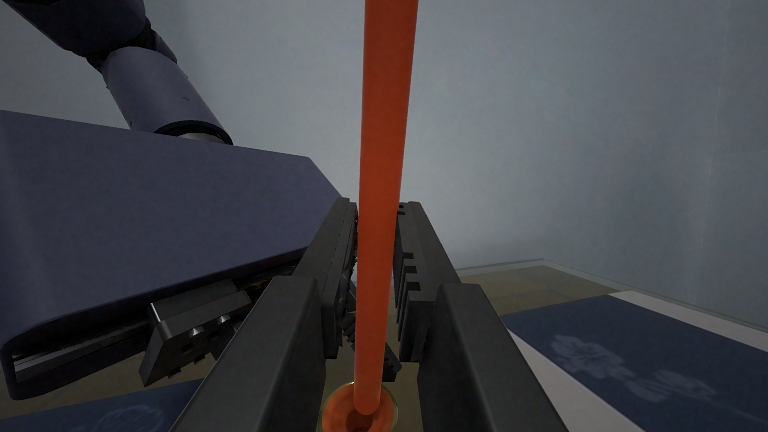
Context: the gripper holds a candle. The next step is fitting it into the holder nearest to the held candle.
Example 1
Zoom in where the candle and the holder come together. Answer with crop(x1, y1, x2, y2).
crop(260, 252, 440, 432)
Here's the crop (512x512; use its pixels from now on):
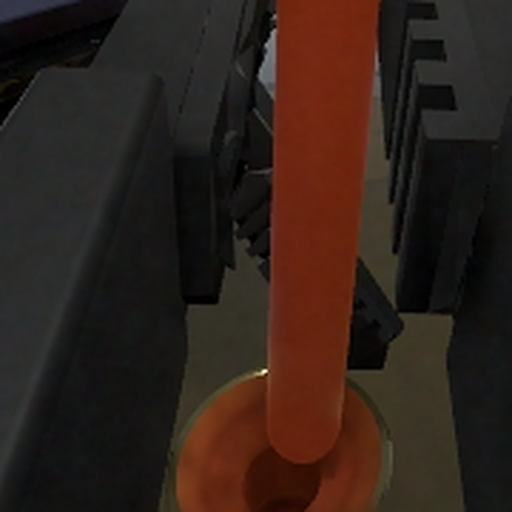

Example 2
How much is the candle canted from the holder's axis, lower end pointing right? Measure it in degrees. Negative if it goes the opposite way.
-3.3

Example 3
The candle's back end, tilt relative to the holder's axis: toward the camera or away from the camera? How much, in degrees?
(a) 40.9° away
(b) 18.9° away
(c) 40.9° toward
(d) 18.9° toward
d

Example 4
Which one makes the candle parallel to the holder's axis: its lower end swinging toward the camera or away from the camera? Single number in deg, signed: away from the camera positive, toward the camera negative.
-18.9

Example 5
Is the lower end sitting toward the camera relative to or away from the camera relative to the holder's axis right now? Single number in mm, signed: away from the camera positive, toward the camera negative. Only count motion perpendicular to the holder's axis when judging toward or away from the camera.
-1

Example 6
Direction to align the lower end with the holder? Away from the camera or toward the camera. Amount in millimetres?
1 mm away

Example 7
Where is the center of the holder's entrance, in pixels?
(280, 451)

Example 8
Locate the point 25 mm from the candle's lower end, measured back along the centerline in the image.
(309, 320)

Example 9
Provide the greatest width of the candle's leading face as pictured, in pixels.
85

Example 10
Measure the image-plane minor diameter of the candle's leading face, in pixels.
74

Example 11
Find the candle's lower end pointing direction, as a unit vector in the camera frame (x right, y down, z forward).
[-0.07, 0.91, 0.41]

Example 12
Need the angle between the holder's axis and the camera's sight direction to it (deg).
44.0

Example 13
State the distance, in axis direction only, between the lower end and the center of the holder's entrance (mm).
5

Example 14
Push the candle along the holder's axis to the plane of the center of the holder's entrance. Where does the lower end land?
(304, 451)

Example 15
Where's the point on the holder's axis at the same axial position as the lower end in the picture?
(278, 422)
